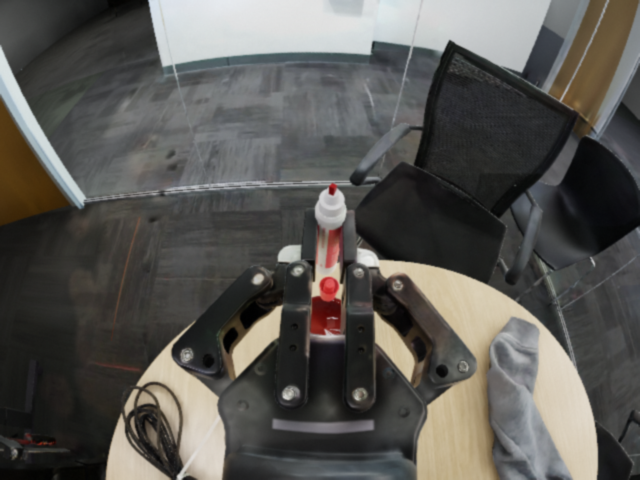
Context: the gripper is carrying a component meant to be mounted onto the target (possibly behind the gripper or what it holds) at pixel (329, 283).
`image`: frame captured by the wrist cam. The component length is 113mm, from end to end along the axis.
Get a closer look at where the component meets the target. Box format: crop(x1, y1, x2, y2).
crop(260, 210, 360, 310)
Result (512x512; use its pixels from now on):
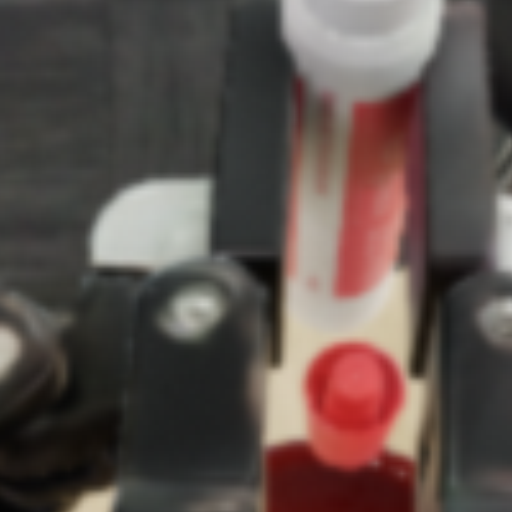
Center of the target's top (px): (356, 375)
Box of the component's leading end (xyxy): [275, 226, 390, 334]
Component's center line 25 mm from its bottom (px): (338, 222)
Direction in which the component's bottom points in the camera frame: [-0.02, 0.41, 0.91]
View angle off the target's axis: 25°
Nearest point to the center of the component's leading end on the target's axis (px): (372, 279)
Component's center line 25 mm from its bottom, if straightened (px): (342, 197)
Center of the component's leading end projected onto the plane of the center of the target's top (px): (322, 375)

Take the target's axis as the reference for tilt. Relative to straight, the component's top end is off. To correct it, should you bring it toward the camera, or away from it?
away

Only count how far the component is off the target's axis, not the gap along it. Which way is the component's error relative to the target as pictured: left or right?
Left
